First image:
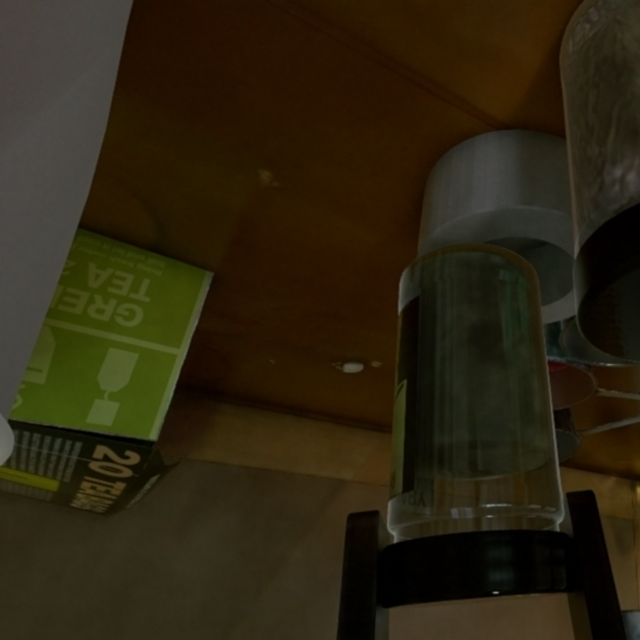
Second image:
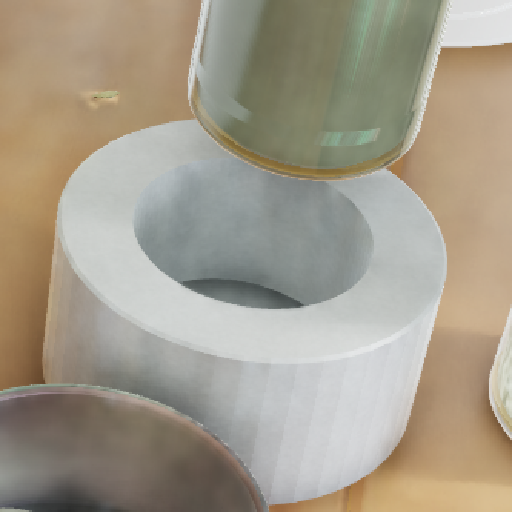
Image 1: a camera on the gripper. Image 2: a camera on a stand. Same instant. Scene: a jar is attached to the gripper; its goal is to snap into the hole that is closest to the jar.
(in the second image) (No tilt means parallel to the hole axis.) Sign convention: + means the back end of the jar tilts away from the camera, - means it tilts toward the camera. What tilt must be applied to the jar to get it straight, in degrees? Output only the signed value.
+4
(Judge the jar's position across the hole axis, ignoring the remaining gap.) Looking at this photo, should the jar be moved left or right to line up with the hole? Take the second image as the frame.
It should be moved left.
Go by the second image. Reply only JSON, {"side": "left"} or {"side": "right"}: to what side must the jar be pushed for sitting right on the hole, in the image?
{"side": "left"}
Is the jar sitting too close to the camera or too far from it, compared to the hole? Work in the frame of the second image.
Too far
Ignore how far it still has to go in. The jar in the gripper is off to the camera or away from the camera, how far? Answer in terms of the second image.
Away from the camera, 21.1 mm.
